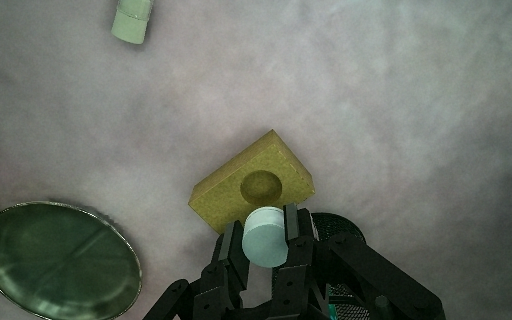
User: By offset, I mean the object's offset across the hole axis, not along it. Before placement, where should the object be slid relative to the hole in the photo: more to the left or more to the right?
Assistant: It should be slid more to the left.
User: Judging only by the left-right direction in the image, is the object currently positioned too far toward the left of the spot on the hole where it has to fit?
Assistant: No
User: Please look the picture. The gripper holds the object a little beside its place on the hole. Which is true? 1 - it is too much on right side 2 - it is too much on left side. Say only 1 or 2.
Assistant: 1
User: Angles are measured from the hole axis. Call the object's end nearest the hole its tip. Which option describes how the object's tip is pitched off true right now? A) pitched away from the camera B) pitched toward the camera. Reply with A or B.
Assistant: A
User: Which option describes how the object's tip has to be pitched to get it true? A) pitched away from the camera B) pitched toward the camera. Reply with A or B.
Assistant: B
